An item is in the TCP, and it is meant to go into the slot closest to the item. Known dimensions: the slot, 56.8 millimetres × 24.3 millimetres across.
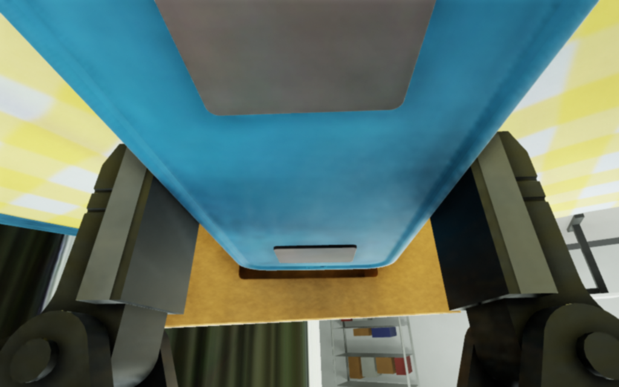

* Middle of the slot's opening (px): (310, 247)
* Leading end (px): (316, 241)
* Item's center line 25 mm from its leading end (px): (314, 215)
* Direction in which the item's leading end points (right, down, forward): [0.04, 0.48, 0.88]
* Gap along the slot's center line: 8.2 mm
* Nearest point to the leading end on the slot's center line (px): (315, 242)
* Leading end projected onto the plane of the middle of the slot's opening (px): (311, 246)
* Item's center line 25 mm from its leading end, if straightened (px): (336, 221)
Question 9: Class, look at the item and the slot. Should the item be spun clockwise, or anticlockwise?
anticlockwise
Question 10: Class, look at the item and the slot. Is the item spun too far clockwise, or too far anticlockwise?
clockwise
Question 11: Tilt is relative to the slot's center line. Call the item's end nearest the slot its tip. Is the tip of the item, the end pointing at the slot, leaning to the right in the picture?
Yes
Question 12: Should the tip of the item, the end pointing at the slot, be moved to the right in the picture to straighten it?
No
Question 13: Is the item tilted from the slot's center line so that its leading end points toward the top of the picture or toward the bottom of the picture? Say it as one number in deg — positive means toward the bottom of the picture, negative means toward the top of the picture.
+4
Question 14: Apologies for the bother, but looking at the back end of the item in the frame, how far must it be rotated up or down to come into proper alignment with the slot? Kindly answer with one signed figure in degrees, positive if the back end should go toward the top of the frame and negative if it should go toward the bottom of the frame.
-4°
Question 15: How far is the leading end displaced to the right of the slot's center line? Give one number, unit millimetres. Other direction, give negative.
+0.1
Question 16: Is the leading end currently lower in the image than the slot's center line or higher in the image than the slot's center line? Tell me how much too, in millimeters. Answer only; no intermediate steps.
Higher, 0.4 mm
